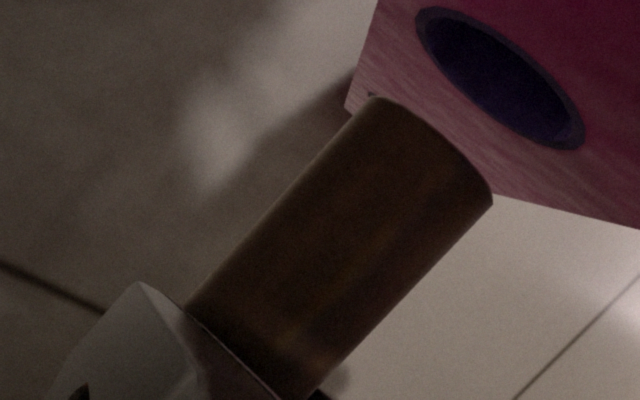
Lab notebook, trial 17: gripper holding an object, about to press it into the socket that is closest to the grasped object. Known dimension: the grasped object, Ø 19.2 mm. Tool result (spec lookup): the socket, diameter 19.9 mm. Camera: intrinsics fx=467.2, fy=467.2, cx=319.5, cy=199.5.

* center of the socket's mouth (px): [493, 82]
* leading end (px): [434, 145]
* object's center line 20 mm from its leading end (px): [321, 267]
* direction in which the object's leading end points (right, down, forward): [0.67, -0.74, -0.08]
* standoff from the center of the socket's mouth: 9.2 mm
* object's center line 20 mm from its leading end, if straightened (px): [323, 268]
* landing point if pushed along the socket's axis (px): [486, 87]
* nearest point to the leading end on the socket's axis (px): [437, 144]

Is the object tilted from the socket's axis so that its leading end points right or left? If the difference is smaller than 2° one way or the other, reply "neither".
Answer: neither

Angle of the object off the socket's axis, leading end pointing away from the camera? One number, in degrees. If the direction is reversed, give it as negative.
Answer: 0.6

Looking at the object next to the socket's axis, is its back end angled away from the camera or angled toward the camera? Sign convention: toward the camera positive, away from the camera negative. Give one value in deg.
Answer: 0.6

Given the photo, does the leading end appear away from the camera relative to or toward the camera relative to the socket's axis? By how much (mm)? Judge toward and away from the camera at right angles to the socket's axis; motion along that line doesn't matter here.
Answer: away, 2.5 mm

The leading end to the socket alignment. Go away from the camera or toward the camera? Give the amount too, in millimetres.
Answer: toward, 2.5 mm
